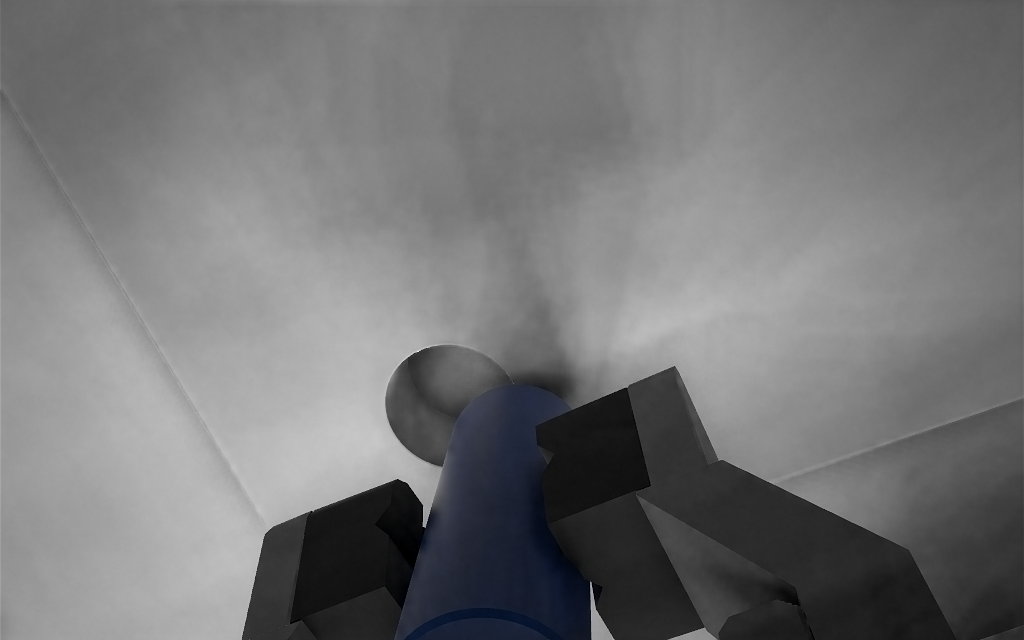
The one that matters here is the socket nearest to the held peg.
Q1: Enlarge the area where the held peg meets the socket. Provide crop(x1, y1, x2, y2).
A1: crop(280, 130, 790, 640)
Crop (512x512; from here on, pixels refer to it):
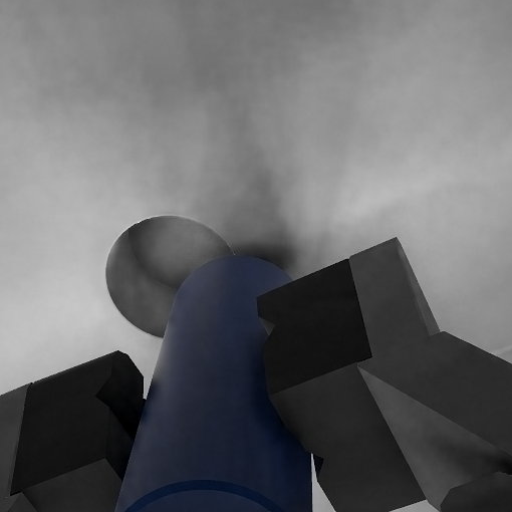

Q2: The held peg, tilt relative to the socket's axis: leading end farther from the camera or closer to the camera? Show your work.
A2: If it were straight, the held peg would be seen about 28° from end-on
It's seen about 24° from end-on
Its back end leans 28 - 24 = 4° closer to the camera, so its leading end points farther from the camera
=> Farther

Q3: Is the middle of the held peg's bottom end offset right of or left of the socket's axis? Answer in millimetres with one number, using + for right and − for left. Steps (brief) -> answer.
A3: Leading end at (239, 318), socket at (172, 279)
Gap along the axis ≈ 5.5 mm
Pushed straight in, it lands at (244, 297)
Its miss has a component of 73.9 px right
Scale that way ≈ 8.07 px/mm
Offset = 73.9 / 8.07 = 9.2 mm
=> 9.2

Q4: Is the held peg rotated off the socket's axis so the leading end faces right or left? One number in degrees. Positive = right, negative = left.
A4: -2

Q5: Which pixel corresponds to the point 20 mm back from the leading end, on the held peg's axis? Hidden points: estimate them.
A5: (229, 397)

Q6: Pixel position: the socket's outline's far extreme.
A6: (156, 336)

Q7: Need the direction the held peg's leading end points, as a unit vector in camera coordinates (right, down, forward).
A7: [0.06, -0.29, 0.95]

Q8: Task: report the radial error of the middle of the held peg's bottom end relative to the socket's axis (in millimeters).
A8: 9.2
